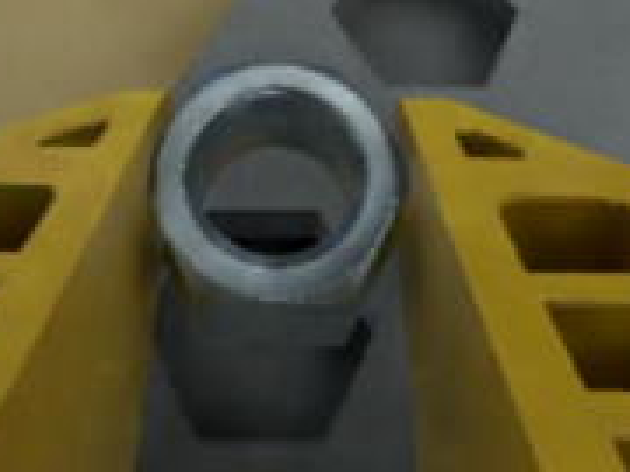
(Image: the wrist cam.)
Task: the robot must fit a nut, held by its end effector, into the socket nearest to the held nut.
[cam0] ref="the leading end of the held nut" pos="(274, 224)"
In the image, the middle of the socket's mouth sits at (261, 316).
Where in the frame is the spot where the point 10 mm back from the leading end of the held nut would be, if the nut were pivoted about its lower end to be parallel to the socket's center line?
(273, 185)

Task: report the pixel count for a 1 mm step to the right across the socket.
8.7

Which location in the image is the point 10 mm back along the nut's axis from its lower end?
(275, 178)

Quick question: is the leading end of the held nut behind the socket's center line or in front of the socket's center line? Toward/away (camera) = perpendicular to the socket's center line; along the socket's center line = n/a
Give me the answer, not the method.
behind

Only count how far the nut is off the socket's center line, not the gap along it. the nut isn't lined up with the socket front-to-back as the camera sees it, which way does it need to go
forward, toward the camera

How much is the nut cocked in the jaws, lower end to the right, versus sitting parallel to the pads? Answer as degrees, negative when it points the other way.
-1

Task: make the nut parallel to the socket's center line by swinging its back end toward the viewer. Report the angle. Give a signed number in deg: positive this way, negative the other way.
4

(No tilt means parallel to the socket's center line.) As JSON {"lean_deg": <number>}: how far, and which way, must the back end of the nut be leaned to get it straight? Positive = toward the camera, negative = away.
{"lean_deg": 4}

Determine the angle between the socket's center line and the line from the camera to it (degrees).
15

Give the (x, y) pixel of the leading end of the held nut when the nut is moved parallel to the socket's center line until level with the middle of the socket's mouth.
(276, 295)

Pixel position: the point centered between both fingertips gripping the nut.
(278, 135)

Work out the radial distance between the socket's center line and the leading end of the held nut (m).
0.003
